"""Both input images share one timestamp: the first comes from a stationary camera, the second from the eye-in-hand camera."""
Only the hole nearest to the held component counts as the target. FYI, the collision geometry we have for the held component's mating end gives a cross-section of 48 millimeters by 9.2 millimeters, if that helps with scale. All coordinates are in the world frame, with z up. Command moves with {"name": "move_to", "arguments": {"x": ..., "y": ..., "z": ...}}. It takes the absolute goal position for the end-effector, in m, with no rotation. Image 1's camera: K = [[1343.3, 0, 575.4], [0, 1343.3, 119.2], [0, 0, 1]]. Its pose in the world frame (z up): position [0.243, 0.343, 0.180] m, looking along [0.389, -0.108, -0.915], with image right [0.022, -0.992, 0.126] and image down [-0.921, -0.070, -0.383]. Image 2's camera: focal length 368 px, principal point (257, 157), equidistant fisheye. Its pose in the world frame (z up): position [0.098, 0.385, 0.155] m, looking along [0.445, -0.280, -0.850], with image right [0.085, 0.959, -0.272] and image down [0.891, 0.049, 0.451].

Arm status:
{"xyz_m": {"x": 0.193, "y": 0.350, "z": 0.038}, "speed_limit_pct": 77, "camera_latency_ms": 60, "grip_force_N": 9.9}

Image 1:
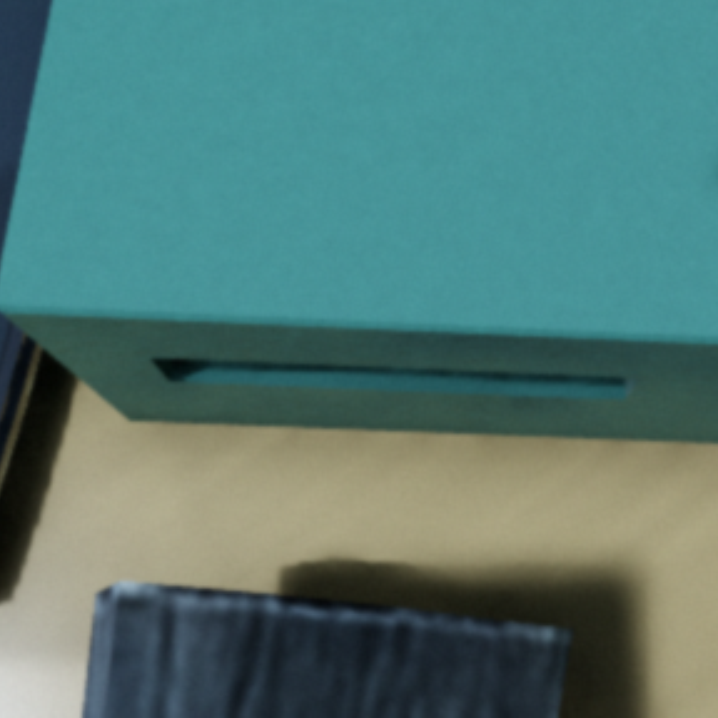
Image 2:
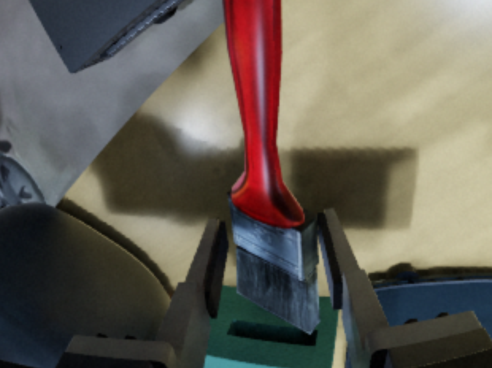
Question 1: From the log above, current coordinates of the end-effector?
{"x": 0.193, "y": 0.350, "z": 0.038}
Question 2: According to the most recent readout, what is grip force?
9.9 N
